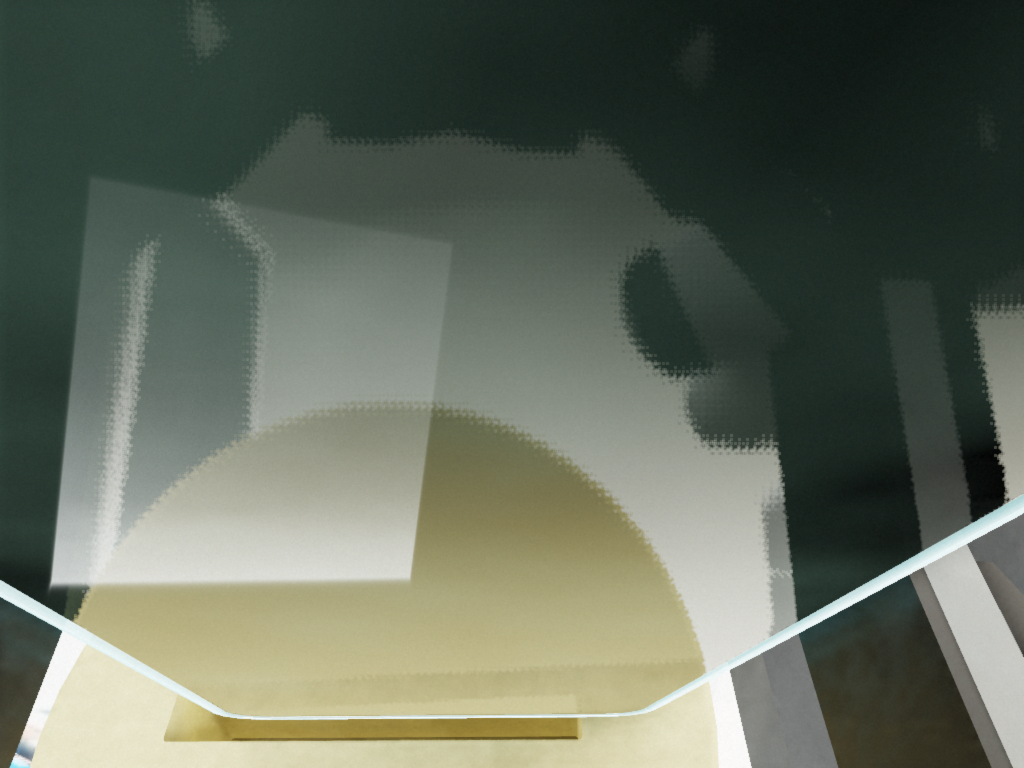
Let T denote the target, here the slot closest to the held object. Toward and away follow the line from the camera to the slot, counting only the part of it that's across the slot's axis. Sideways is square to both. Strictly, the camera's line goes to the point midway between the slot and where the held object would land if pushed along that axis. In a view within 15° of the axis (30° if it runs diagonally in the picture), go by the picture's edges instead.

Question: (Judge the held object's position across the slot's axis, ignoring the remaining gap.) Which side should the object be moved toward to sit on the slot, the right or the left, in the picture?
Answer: left

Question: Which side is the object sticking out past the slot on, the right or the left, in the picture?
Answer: right

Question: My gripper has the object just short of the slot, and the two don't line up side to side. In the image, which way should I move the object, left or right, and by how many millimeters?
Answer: Left, 12.3 mm

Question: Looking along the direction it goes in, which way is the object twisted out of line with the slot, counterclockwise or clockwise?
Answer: It's twisted 2° counterclockwise out of line.

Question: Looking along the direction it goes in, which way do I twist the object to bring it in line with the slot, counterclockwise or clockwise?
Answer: Twist it 2° clockwise.

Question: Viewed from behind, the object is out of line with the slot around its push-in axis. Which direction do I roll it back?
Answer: Clockwise

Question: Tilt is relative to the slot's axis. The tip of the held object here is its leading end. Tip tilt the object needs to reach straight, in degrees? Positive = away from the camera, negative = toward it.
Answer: -17°

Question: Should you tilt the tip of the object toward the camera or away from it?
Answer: toward
